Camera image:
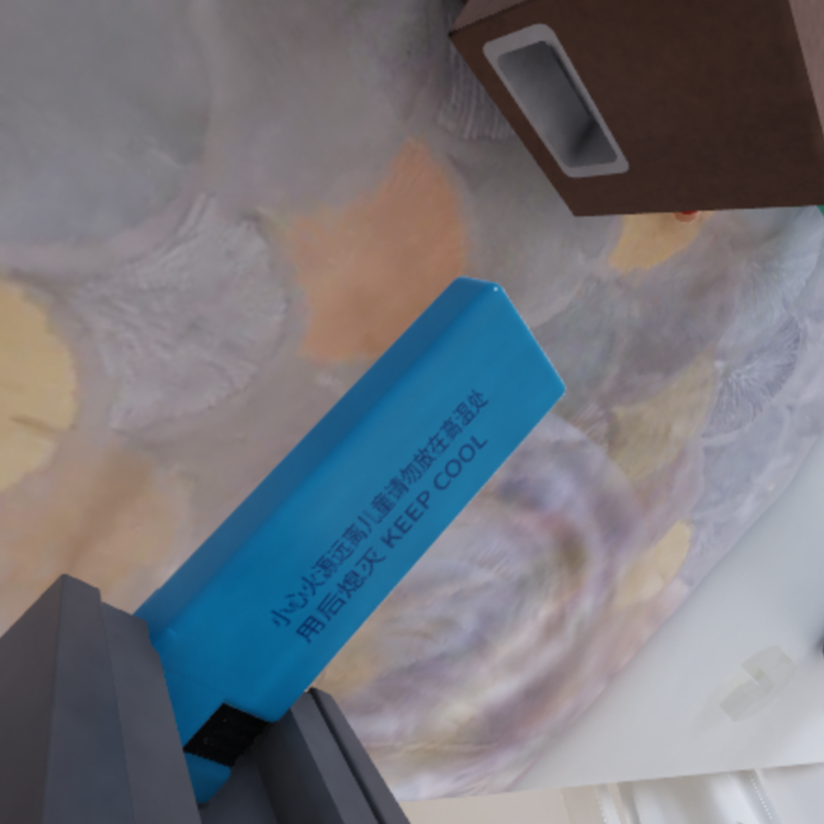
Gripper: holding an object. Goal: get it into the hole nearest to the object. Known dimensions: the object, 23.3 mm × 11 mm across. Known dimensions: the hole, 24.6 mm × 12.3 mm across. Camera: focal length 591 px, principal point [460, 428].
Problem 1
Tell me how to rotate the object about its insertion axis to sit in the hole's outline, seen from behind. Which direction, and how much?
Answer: Clockwise, 2.6 degrees

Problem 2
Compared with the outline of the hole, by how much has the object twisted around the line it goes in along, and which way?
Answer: Anticlockwise, 2.6°.

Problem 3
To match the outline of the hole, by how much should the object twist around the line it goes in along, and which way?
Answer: Clockwise, 2.6°.

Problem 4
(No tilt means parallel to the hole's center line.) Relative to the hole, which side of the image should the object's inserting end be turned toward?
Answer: Left

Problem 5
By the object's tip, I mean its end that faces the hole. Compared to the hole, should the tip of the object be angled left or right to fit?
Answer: Left.

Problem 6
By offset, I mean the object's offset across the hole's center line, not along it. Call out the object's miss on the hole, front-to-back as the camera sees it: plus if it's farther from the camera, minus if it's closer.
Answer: -5.1 mm

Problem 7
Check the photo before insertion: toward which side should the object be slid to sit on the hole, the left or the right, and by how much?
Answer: The left, 11.4 mm

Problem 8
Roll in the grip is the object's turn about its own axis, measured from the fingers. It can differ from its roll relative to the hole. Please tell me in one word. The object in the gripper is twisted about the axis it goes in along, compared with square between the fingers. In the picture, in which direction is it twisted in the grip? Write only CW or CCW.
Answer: CCW
